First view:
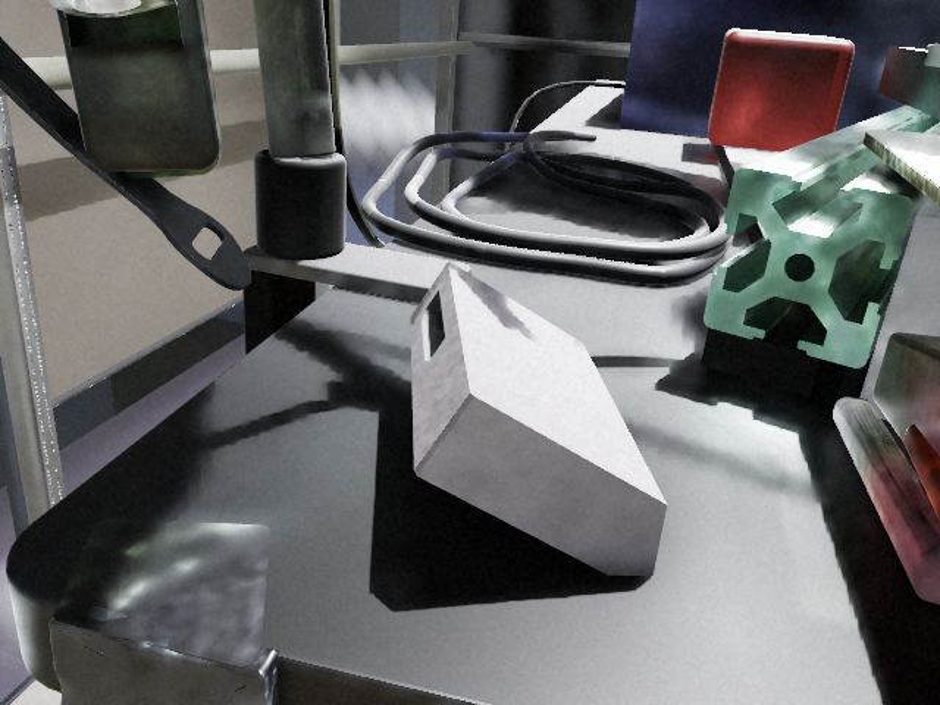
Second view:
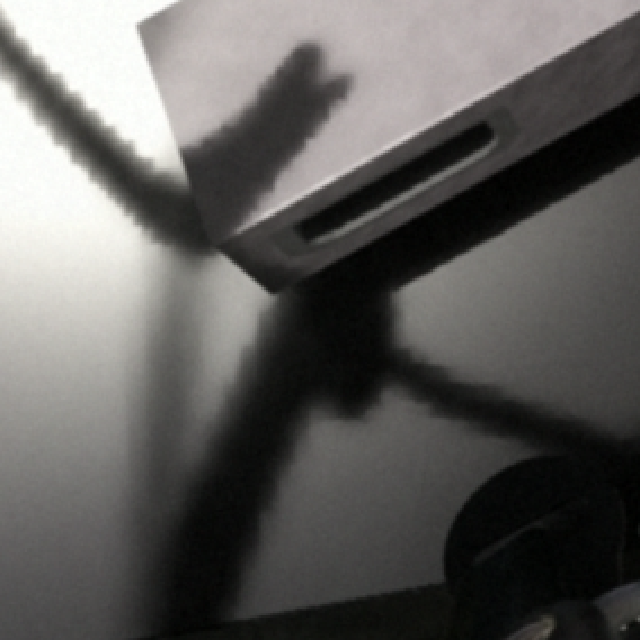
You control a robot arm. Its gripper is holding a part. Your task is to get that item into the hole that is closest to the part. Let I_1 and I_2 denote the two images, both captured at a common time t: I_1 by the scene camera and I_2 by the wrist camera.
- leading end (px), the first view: x=249, y=284
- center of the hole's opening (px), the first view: x=432, y=325
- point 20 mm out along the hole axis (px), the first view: x=341, y=272
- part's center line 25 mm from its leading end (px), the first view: x=143, y=187
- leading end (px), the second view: x=506, y=469
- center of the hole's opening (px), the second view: x=398, y=186
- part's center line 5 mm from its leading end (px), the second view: x=518, y=502
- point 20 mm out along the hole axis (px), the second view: x=457, y=321
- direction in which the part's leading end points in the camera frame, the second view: [-0.32, -0.59, 0.74]
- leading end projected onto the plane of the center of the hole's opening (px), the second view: x=409, y=244
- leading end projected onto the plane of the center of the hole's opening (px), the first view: x=398, y=367

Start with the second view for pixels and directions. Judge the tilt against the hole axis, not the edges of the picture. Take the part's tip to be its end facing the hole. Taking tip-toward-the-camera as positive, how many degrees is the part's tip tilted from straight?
-15 degrees

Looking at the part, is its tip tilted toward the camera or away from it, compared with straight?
away

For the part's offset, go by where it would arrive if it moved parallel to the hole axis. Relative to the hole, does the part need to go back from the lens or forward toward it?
Forward toward the lens, 13.0 mm.

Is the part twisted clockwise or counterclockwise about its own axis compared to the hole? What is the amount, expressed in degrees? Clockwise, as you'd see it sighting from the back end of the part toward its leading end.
2° clockwise

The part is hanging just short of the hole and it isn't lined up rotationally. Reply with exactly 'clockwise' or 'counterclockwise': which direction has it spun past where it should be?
clockwise

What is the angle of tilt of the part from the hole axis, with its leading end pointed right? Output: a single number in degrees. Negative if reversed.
1

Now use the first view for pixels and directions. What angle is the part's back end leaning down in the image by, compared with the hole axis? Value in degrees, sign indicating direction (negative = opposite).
-14

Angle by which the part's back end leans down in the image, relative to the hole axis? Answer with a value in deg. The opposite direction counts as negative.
-14

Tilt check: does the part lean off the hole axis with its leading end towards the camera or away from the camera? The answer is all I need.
away

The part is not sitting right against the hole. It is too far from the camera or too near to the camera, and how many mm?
Too far from the camera, by 7.9 mm.

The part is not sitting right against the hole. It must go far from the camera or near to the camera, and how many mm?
Near to the camera, by 7.9 mm.
